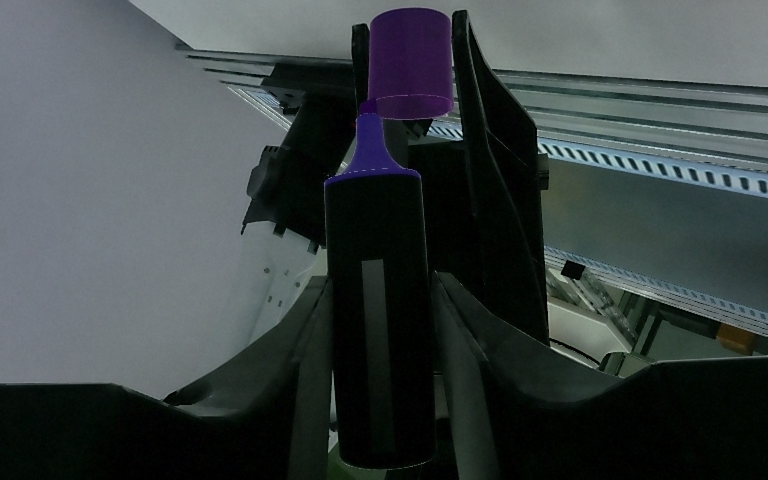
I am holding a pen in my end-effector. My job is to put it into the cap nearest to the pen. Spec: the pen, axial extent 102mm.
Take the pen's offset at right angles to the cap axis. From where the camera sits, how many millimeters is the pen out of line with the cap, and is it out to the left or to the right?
12.9 mm, to the left
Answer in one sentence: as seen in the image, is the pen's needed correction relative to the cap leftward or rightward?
Its needed correction is rightward.
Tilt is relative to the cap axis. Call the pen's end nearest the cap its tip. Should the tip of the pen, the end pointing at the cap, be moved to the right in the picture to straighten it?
Yes
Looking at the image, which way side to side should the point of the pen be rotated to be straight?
Right
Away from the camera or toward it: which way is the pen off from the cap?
toward
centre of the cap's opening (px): (410, 107)
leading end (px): (368, 99)
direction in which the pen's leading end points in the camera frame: [-0.06, -0.96, 0.27]
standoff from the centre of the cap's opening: 2.2 mm
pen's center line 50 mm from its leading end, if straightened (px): (364, 264)
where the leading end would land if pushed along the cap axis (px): (368, 92)
